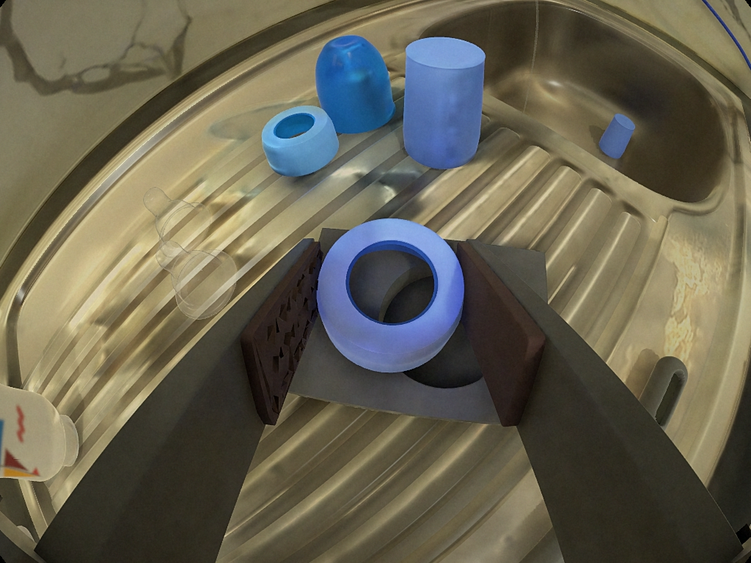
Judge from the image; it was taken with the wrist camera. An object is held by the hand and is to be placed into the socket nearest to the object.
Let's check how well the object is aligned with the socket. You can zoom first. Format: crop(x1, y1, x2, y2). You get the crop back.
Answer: crop(210, 110, 620, 520)
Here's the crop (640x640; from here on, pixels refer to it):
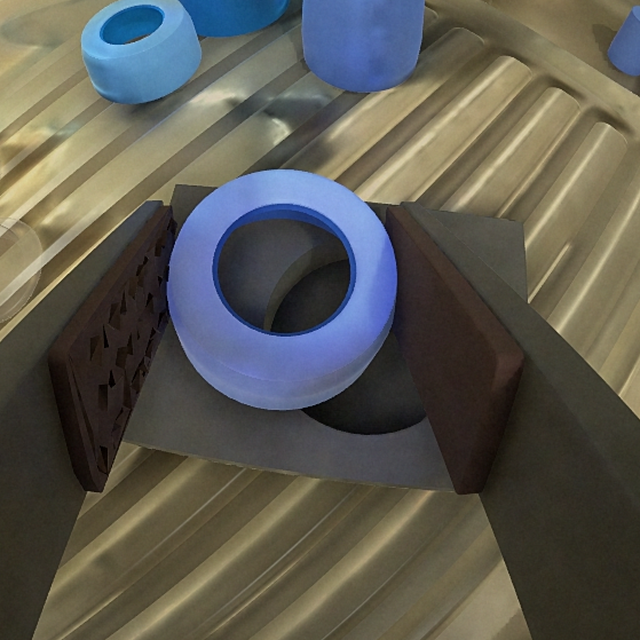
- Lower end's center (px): (280, 304)
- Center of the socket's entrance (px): (369, 328)
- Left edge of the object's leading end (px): (176, 293)
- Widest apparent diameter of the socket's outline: 208 px
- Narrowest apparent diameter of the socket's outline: 199 px
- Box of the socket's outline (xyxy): [264, 233, 471, 435]
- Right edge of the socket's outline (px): (471, 333)
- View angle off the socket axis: 18°
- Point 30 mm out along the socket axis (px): (389, 270)
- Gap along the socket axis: 3.3 mm
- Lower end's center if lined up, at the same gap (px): (371, 323)
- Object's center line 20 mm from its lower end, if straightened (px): (273, 264)
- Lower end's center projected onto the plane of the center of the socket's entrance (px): (281, 309)
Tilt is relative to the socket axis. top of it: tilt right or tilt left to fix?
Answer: left
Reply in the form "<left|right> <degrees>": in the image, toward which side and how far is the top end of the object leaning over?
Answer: right 6
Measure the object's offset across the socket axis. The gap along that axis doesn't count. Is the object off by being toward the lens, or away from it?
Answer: Away from the lens, 2.8 mm.
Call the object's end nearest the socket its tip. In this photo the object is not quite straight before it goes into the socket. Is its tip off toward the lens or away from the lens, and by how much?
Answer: Away from the lens, 2°
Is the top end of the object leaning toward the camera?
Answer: Yes
